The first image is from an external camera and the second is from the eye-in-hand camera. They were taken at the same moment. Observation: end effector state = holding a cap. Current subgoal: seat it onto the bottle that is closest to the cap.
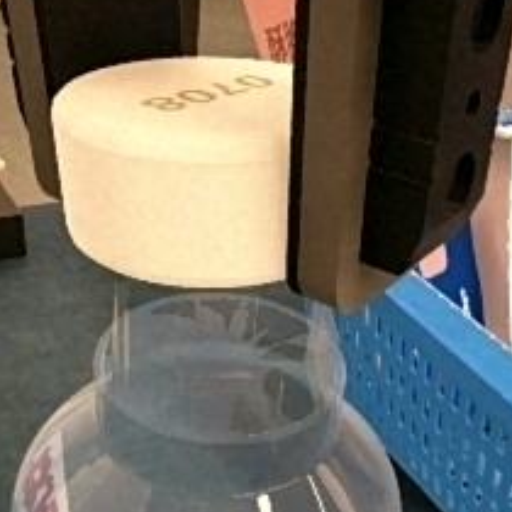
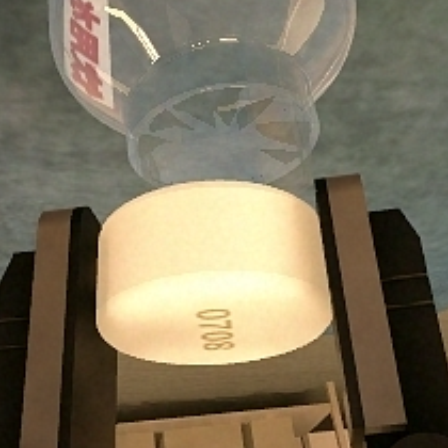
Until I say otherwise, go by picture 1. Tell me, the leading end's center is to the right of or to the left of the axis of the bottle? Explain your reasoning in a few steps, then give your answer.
Leading end at [215, 223], bottle at [226, 311]
Gap along the axis ≈ 10.1 mm
Pushed straight on, it lands at [211, 291]
Its miss has a component of 16.4 px to the left
Scale that way ≈ 7.61 px/mm
Offset = 16.4 / 7.61 = 2.2 mm
Answer: left
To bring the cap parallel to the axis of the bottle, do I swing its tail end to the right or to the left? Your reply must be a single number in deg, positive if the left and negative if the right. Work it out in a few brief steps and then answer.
Leading end at [215, 223]
10 mm back along its center line: [213, 147]
If it were straight, that would be at [219, 148]
The difference has a component of 6.7 px to the left
At about 8.42 px/mm, that's 6.7 / 8.42 = 0.8 mm
Its tail end leans asin(0.8 / 10) = 5° that way, so its leading end points to the right
Answer: -5
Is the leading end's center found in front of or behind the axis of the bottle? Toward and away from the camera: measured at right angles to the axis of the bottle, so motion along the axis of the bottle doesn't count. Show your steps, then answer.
Picture 1: leading end at [215, 223], bottle at [226, 311]
Picture 2: leading end at [211, 233], bottle at [231, 182]
Let g be the gap along the axis, d the offset away from picture 1's camera, and s the offset to the right in picture 1
s ≈ -2.2 mm
In picture 1 it looks 10.9 mm out along the axis: 0.84 g + 0.55 d + 0.01 s = 10.9
In picture 2 it looks 7.6 mm out along the axis: 0.85 g - 0.39 d - 0.35 s = 7.6
Solving: g = 10.1 mm, d = 4.5 mm
Answer: behind
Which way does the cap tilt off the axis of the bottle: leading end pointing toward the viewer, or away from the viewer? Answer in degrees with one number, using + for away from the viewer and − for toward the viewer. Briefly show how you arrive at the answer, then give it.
Leading end at [215, 223]
10 mm back along its center line: [213, 147]
If it were straight, that would be at [219, 148]
The difference has a component of 1.4 px away from the viewer
At about 3.21 px/mm, that's 1.4 / 3.21 = 0.4 mm
Its tail end leans asin(0.4 / 10) = 2° that way, so its leading end points toward the viewer
Answer: -2
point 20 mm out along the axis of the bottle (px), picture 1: [236, 166]
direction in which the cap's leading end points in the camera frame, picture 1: [-0.04, 0.83, 0.56]
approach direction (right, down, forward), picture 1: [-0.12, 0.80, 0.58]
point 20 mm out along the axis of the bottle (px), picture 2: [249, 288]
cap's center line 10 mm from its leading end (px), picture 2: [214, 290]
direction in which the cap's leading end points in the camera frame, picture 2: [-0.06, -0.85, 0.52]
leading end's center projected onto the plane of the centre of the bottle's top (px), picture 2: [203, 180]
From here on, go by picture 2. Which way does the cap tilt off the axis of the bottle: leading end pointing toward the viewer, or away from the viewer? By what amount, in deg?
1 deg toward
